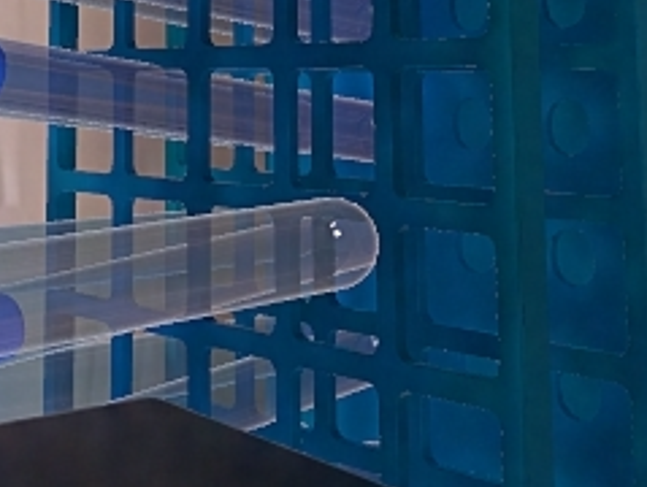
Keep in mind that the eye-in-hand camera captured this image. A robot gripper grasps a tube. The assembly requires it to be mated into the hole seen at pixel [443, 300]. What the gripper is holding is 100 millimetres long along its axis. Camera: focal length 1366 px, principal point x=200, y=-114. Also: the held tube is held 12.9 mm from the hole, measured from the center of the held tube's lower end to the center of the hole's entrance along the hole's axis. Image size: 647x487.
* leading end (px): x=366, y=237
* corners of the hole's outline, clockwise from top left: x=392, y=224, x=494, y=236, x=499, y=383, x=395, y=360
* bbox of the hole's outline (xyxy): [392, 224, 499, 383]
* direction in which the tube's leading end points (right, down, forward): [0.80, 0.03, 0.60]
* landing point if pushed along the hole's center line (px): x=430, y=230
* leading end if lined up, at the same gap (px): x=379, y=310
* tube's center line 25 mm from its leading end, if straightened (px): x=223, y=252

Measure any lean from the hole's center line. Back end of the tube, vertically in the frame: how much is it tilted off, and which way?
2°, down

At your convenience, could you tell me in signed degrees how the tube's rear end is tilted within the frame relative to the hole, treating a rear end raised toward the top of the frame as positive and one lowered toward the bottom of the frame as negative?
-2°

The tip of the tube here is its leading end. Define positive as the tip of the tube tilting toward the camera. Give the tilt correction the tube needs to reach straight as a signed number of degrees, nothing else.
-3

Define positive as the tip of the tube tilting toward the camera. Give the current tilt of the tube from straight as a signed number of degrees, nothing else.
3

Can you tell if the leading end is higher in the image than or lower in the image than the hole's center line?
higher

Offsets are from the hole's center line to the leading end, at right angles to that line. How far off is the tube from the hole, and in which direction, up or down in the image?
9 mm up

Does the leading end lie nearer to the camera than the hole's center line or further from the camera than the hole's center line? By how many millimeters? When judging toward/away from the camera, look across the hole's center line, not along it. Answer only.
0 mm

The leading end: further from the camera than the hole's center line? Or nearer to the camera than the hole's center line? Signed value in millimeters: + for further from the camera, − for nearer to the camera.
0
